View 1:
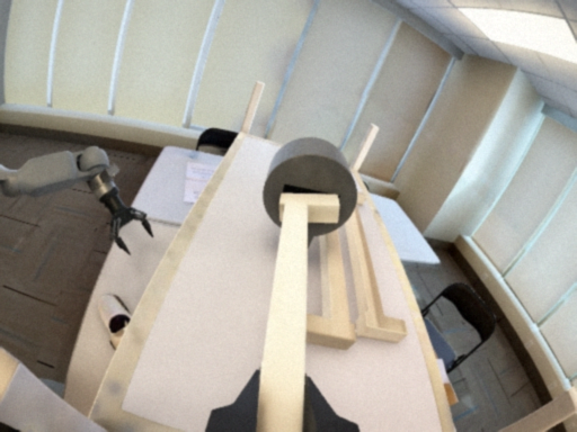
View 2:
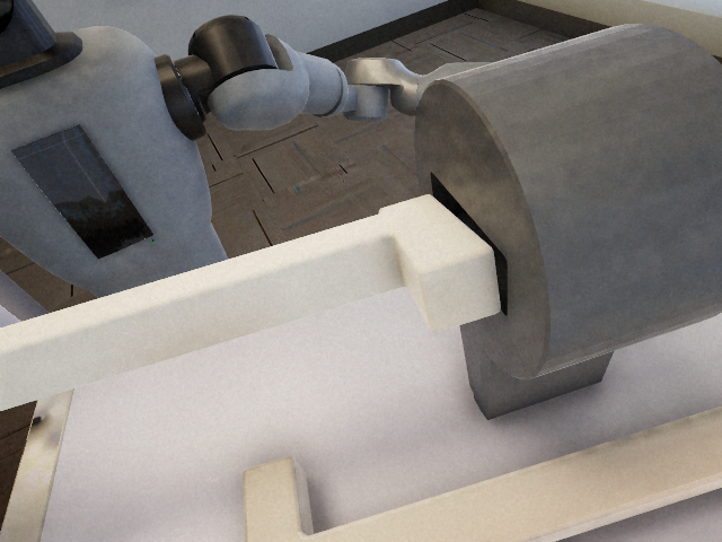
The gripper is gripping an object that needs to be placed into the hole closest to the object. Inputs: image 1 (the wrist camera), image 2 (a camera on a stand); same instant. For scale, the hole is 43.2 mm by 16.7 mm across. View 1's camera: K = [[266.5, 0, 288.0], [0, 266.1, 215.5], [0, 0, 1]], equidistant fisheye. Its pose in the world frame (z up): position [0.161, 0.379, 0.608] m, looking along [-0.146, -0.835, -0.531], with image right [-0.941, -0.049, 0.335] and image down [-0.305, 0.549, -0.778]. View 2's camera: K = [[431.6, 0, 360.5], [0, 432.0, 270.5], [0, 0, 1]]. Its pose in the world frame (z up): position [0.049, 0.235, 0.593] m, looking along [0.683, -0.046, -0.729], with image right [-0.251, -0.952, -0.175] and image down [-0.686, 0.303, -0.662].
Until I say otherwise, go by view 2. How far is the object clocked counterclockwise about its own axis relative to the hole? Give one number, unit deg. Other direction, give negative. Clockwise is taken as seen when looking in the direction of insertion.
12

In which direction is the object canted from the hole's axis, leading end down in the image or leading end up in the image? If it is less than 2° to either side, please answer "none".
none

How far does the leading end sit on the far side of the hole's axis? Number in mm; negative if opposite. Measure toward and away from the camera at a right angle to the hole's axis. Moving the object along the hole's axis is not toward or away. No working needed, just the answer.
1.8

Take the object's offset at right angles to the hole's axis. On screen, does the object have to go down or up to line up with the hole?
Up

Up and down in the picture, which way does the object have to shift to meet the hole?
Up

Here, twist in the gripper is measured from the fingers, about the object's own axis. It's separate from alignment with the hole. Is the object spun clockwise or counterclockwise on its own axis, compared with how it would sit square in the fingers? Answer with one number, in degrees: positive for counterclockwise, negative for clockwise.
10
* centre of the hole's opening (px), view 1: (310, 199)
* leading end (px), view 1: (309, 202)
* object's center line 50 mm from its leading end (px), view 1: (308, 244)
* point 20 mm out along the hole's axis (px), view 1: (310, 213)
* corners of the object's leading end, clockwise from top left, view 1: (280, 192), (337, 193), (336, 212), (281, 210)
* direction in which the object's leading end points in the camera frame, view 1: [0.07, -0.55, 0.84]
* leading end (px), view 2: (461, 244)
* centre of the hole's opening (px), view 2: (464, 235)
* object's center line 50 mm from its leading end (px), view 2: (268, 303)
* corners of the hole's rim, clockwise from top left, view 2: (429, 169), (507, 259), (507, 318), (436, 220)
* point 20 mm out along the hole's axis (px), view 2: (386, 260)
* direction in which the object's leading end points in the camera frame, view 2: [0.96, -0.29, 0.03]
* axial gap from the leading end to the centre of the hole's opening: 0.7 mm
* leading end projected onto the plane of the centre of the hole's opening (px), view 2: (464, 243)
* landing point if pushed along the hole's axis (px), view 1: (309, 202)
